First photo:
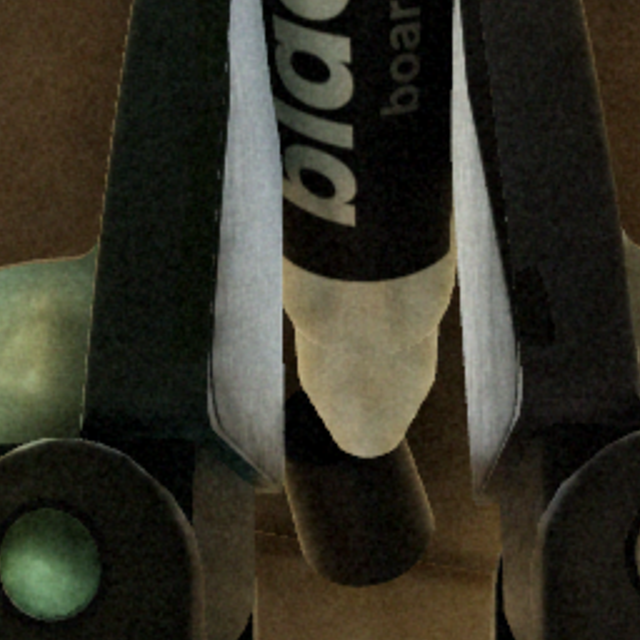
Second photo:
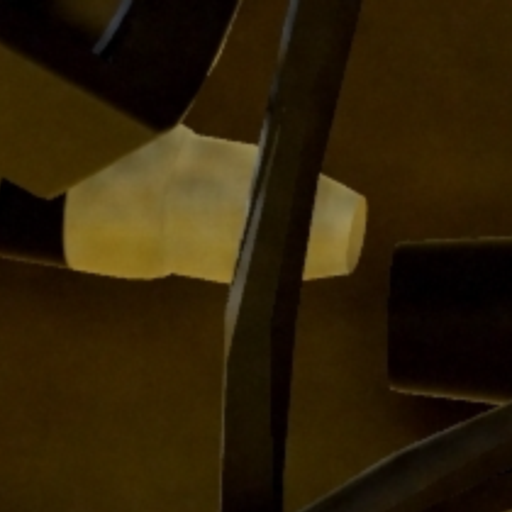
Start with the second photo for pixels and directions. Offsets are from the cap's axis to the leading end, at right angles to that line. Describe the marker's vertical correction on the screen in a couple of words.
Move it down
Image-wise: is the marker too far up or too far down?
Too far up
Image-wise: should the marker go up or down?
Down
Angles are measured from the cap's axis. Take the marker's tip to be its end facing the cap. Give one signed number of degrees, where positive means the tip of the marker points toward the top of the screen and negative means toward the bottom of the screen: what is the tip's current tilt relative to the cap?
-7.9
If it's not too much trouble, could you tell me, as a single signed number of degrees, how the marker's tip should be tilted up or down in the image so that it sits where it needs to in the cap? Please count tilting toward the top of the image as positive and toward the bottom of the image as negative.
+7.9°
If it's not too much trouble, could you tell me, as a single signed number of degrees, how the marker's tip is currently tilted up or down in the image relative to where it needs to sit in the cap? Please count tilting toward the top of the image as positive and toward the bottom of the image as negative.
-7.9°
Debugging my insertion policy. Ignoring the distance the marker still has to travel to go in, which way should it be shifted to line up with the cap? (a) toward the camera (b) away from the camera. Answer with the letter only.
b
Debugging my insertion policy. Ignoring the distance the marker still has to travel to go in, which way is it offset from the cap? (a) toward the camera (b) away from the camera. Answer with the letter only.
a
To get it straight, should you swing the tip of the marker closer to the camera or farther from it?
farther
